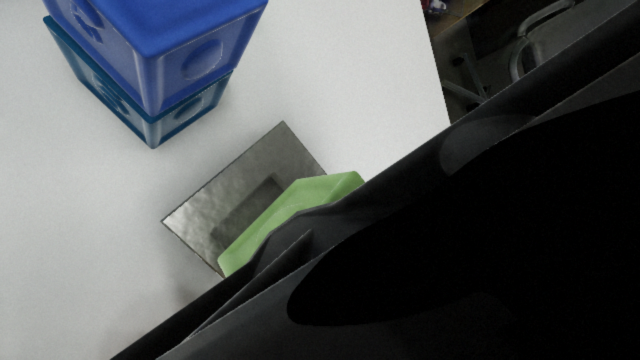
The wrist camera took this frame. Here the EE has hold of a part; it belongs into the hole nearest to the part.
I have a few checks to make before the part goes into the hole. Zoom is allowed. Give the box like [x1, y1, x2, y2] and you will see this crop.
[150, 100, 410, 360]
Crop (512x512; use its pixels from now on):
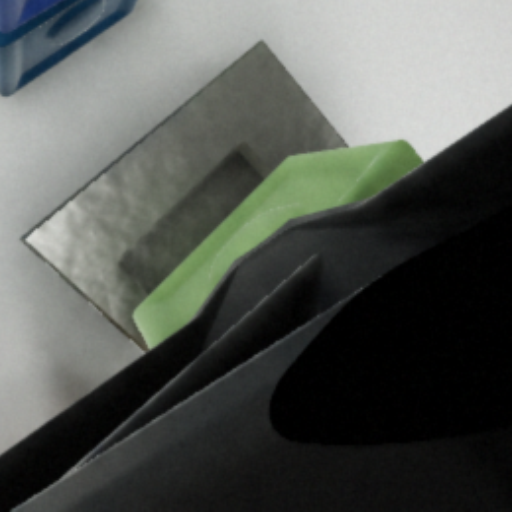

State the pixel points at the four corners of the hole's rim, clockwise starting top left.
(113,262), (244,138), (344,251), (241,383)

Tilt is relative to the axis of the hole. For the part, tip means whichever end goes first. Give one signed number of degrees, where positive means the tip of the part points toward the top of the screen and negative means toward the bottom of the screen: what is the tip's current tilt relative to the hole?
6.2

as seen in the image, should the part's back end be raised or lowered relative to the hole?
it should be raised.

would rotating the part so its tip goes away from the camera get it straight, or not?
no

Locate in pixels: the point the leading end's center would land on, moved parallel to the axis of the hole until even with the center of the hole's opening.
(235,287)

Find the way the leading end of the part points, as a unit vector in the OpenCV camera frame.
[-0.46, 0.05, 0.88]

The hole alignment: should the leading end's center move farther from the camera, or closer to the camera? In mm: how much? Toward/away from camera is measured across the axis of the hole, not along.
1 mm farther

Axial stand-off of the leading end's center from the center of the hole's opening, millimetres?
37 mm

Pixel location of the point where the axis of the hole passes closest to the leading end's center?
(295,259)

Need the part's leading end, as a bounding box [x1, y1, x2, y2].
[129, 151, 406, 450]

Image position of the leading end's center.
(286,298)

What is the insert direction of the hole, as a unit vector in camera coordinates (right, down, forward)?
[-0.52, 0.14, 0.84]

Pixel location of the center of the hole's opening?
(243,256)
